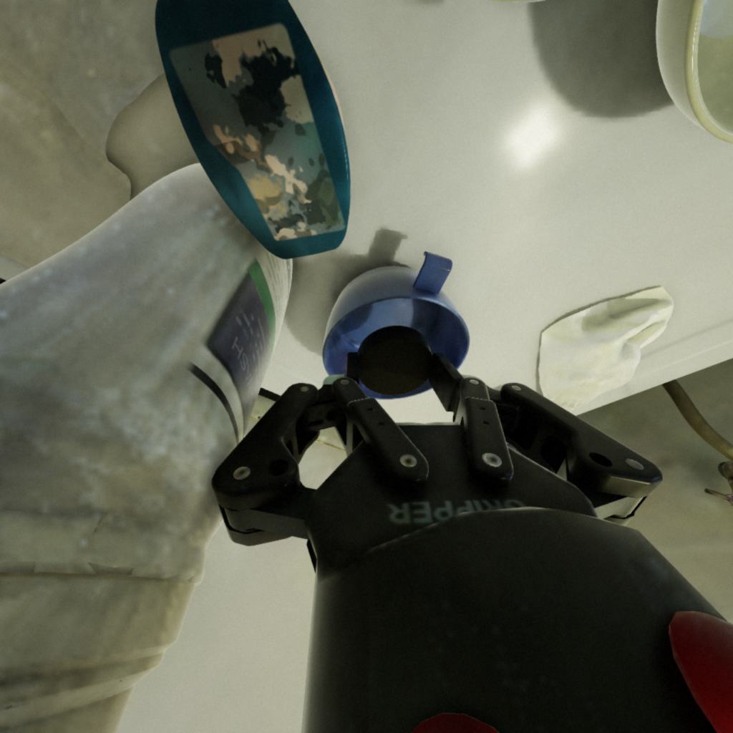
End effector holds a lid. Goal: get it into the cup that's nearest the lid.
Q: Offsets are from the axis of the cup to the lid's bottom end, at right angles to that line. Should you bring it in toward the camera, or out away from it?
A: Out away from it
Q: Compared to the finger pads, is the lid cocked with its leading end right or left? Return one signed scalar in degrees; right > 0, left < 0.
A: 0
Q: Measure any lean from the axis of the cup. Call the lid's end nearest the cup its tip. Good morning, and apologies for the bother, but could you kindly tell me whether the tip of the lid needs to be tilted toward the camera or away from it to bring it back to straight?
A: Toward
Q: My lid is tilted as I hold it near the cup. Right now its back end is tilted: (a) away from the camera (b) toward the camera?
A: b
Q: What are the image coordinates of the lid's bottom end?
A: x=393, y=355
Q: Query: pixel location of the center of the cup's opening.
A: x=395, y=358
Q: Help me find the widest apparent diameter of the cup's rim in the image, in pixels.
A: 144
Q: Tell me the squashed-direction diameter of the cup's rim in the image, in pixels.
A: 98
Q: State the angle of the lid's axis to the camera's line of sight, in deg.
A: 40
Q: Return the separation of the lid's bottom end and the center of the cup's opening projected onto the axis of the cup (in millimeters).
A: 7.2
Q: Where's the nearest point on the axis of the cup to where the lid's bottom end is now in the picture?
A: x=396, y=366
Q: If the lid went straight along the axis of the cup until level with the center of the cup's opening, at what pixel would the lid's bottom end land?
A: x=391, y=348
